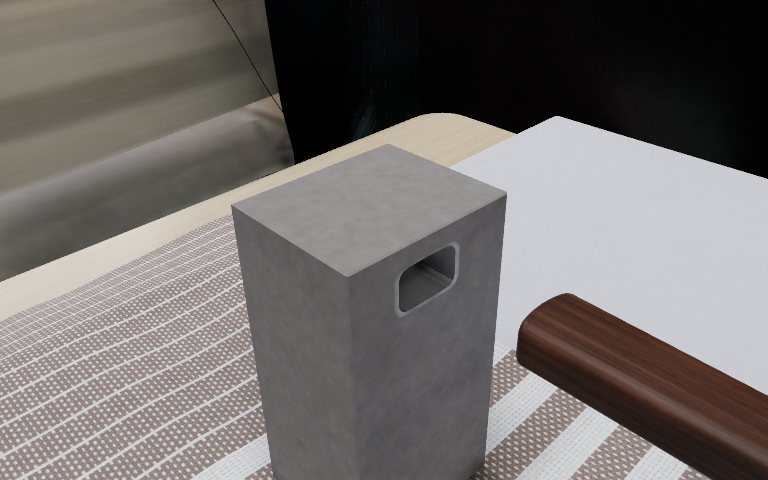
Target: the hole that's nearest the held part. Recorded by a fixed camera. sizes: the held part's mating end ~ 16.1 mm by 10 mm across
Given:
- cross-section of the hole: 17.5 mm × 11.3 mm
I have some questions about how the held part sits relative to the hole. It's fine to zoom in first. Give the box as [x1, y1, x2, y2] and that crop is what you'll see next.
[298, 10, 768, 480]
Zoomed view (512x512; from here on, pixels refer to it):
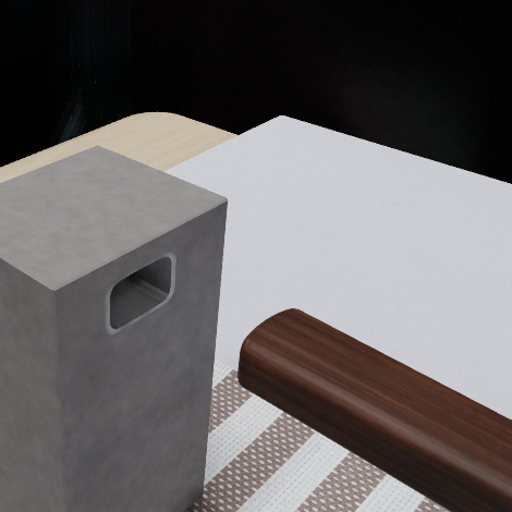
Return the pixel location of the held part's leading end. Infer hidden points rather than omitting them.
(258, 340)
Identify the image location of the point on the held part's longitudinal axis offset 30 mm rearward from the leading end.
(427, 435)
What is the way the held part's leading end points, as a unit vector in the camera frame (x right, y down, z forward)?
[-0.67, -0.38, 0.63]
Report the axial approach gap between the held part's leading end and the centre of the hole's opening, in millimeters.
28 mm
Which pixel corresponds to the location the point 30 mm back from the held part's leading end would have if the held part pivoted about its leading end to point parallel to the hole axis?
(428, 433)
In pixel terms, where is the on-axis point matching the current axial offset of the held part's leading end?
(258, 357)
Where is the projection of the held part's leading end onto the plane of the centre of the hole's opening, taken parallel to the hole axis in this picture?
(139, 276)
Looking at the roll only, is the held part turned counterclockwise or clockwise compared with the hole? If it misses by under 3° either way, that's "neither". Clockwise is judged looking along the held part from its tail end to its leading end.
neither
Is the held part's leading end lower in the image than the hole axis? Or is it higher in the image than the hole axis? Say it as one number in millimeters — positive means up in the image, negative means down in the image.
3
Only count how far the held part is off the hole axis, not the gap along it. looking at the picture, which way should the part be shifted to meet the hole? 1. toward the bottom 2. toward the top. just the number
1
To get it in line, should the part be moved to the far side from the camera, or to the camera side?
To the far side from the camera, 3 mm.
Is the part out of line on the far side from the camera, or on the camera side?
On the camera side, 3 mm.
